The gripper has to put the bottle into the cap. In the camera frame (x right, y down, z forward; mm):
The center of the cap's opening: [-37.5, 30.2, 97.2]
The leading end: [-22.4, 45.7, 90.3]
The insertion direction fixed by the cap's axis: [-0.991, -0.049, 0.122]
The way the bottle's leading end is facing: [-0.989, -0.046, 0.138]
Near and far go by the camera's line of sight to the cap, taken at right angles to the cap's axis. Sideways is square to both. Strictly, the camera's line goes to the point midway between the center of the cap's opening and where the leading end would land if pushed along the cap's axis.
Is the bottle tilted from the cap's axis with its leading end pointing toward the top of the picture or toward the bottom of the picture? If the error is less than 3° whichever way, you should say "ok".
ok
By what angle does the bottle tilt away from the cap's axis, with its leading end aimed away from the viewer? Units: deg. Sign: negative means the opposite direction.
1
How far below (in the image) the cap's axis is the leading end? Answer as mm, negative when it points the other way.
15.4
